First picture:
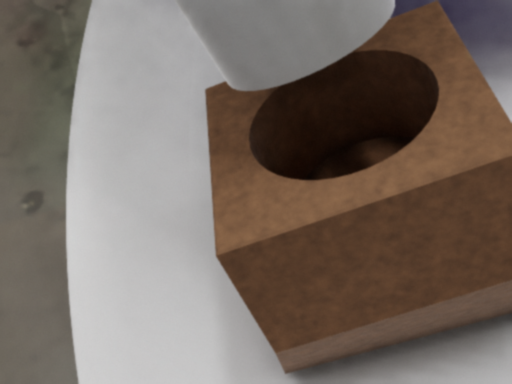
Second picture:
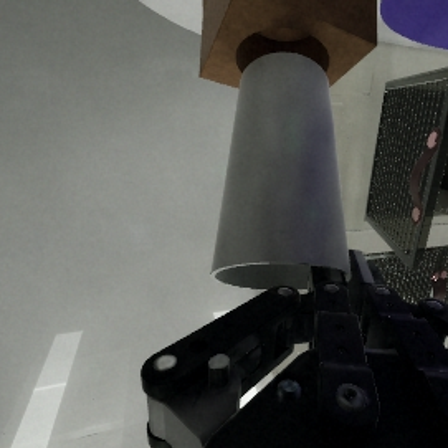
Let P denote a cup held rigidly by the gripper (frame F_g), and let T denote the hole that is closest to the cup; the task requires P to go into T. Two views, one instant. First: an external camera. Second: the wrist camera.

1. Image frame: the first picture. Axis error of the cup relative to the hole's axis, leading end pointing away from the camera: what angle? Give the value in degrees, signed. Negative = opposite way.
-11
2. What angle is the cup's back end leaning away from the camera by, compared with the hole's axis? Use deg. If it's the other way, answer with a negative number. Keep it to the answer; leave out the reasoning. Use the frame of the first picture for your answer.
11
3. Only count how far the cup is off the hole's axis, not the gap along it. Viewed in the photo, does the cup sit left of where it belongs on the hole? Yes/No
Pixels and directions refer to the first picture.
Yes
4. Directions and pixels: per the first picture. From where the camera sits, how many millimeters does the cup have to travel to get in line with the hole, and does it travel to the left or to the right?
1.3 mm, to the right
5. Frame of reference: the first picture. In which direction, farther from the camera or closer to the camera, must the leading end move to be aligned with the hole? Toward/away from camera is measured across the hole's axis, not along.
closer
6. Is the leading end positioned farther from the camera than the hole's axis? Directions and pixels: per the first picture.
yes
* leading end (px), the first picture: (308, 39)
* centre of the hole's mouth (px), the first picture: (340, 110)
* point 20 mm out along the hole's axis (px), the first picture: (319, 55)
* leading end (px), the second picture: (284, 90)
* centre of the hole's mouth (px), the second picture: (282, 63)
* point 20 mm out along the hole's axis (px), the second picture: (281, 93)
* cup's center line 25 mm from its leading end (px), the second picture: (284, 126)
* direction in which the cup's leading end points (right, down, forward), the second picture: [0.01, -0.95, 0.32]
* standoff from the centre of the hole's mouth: 21.8 mm
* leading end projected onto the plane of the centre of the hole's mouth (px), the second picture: (285, 55)
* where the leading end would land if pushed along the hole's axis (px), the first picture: (330, 98)
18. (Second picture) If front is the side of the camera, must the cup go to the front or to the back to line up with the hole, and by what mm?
To the back, 7.2 mm.
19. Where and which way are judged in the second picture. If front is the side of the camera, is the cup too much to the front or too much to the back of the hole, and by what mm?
Too much to the front, 7.2 mm.
